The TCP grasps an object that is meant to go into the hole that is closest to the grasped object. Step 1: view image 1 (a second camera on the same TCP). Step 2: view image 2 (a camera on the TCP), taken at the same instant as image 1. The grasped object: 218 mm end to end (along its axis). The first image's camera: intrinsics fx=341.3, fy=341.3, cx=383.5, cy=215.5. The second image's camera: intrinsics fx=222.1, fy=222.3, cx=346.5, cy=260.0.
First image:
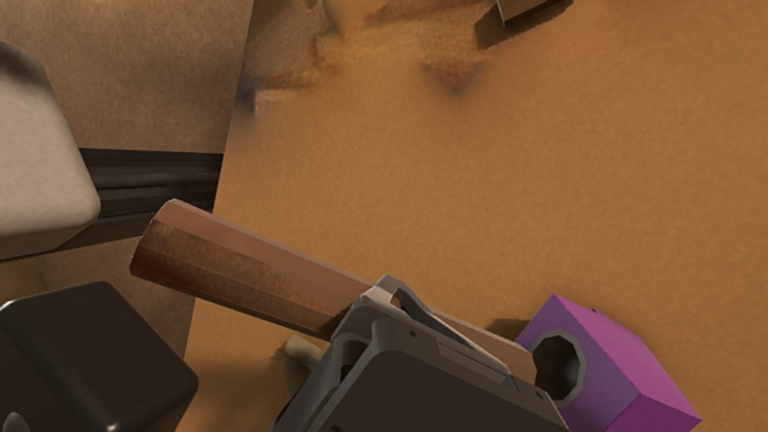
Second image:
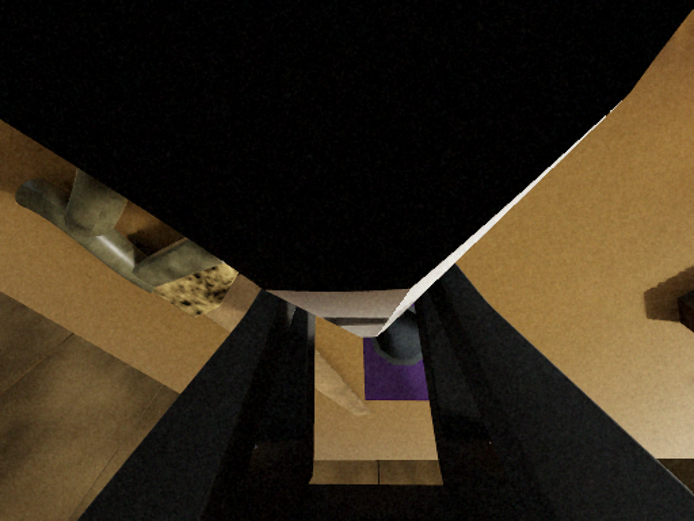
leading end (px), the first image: (513, 372)
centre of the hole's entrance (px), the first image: (552, 366)
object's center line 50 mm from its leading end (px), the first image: (454, 350)
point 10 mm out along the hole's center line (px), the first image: (539, 361)
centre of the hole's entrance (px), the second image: (400, 332)
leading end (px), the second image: (367, 313)
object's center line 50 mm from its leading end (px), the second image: (365, 302)
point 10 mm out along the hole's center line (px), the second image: (400, 329)
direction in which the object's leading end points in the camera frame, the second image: [0.10, 0.34, 0.93]
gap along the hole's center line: 4.8 mm
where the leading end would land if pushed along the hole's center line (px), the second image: (367, 314)
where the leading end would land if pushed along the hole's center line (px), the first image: (519, 375)
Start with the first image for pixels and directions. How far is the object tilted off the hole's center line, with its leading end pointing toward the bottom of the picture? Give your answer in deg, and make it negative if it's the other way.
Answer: 0
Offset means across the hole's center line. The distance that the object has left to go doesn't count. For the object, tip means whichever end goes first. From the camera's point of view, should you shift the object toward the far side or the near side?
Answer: The near side
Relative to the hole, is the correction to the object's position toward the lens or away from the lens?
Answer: Toward the lens
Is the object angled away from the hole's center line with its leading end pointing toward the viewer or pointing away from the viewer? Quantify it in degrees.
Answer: away, 8°
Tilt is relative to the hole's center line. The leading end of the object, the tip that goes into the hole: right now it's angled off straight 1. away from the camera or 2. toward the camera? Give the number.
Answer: 1
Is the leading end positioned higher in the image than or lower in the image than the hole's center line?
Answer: lower
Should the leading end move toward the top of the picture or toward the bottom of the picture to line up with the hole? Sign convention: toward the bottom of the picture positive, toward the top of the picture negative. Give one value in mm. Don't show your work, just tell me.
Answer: -12.0
